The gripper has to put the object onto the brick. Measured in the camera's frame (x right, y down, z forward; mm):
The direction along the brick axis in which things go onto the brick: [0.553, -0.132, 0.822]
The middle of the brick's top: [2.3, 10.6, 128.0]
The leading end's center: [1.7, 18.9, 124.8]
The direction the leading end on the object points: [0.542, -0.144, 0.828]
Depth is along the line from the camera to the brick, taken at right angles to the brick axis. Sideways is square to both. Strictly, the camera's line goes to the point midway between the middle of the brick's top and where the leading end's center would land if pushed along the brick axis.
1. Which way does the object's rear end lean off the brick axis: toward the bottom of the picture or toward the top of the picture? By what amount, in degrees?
Down, 1 deg
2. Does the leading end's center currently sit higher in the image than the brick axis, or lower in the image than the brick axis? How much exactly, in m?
Lower, 0.008 m
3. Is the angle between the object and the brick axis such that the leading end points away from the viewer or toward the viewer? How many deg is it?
0 deg
